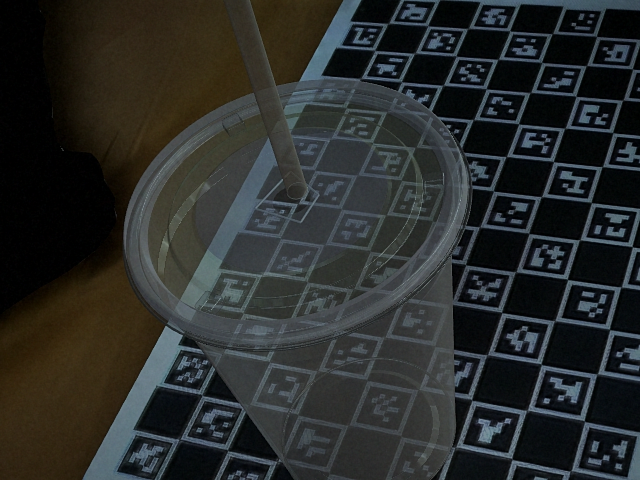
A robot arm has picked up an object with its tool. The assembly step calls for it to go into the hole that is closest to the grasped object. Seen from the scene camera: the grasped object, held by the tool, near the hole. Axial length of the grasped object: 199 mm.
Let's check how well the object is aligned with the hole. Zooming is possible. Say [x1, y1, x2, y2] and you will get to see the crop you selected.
[220, 80, 400, 260]
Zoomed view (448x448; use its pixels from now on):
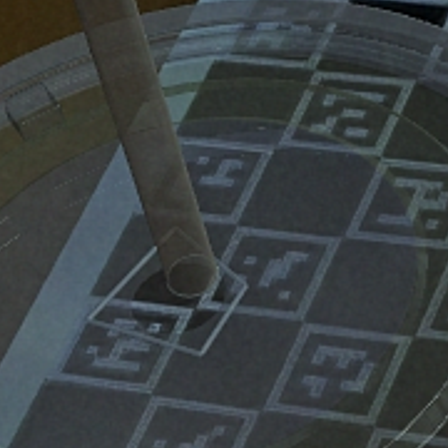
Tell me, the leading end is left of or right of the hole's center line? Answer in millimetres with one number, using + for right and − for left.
3.3
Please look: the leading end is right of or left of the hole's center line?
right
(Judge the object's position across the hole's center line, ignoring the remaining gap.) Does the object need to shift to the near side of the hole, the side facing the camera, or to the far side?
far
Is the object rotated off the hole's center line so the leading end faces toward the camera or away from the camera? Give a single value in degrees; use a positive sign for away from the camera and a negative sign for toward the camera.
7
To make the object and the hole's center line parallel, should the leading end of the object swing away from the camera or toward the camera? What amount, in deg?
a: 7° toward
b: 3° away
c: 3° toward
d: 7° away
a
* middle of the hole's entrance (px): [166, 290]
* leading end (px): [192, 276]
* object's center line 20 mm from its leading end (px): [157, 165]
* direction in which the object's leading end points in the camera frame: [0.17, 0.56, 0.81]
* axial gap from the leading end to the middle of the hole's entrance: 4.2 mm
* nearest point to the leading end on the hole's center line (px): [158, 265]
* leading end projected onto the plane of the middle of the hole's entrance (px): [200, 301]
